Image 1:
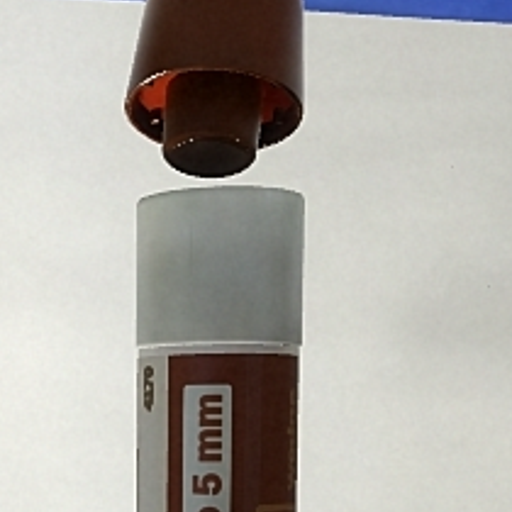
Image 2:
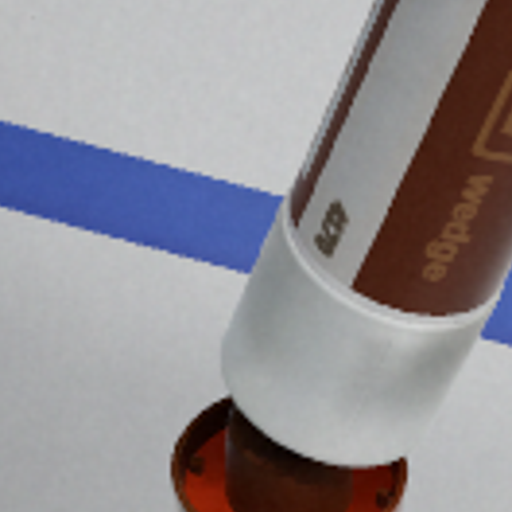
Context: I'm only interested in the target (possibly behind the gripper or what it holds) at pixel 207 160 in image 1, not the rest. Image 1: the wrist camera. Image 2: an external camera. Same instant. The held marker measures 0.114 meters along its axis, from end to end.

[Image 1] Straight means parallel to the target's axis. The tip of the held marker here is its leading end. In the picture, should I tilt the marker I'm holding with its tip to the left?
No
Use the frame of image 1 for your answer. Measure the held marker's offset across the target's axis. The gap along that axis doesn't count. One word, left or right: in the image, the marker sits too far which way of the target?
right
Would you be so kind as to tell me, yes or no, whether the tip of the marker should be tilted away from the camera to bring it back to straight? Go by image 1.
Yes
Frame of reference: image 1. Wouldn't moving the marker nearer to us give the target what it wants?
Yes
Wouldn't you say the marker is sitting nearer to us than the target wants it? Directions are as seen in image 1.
No
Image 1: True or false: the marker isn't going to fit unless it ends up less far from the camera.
True
